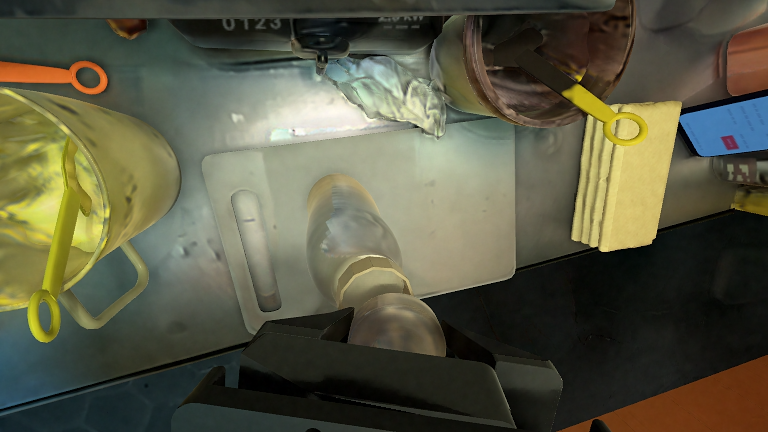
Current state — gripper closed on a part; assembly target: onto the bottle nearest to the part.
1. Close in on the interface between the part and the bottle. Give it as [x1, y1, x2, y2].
[280, 210, 470, 400]
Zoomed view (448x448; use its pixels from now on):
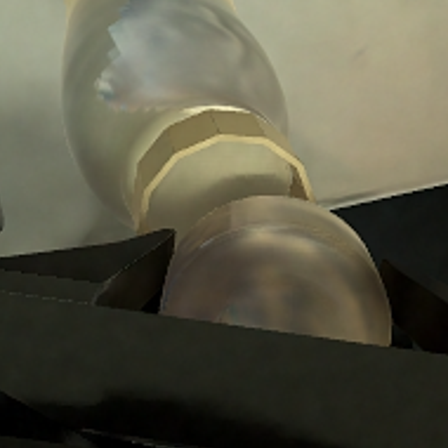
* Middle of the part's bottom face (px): (271, 290)
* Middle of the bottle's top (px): (228, 218)
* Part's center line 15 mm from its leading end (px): (269, 328)
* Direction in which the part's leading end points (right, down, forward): [0.05, -0.15, 0.99]
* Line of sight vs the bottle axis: 31°
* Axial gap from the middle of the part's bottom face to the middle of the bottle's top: 11 mm
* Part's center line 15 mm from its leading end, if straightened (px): (290, 335)
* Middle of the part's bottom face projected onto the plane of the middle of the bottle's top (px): (259, 262)
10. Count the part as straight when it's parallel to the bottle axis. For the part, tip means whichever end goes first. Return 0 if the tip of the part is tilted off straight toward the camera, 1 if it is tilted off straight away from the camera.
1
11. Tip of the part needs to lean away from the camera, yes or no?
No
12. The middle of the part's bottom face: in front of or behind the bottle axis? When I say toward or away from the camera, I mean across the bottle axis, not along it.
Behind
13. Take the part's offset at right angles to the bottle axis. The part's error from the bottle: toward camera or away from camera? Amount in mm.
Away from camera, 13 mm.
